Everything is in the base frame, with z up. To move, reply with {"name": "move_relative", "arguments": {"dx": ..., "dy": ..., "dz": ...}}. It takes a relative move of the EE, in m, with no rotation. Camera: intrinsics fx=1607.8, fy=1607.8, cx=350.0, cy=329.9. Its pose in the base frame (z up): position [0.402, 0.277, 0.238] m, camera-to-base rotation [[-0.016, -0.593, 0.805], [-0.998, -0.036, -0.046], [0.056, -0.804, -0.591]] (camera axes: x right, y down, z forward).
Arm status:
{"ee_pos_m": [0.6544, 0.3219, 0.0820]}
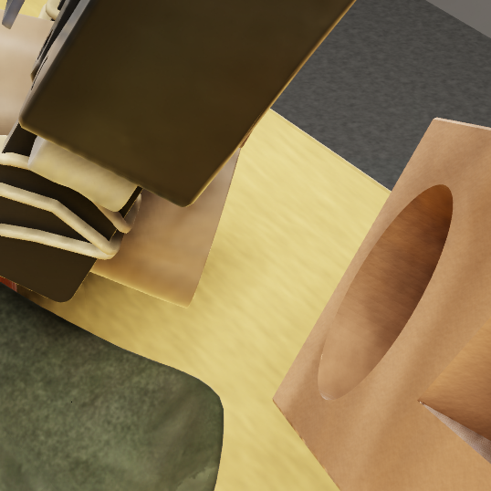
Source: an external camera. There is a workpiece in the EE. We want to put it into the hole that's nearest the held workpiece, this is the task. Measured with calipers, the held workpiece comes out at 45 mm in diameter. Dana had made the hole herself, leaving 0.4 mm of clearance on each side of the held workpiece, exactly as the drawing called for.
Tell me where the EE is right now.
[0.6544, 0.3219, 0.0820]
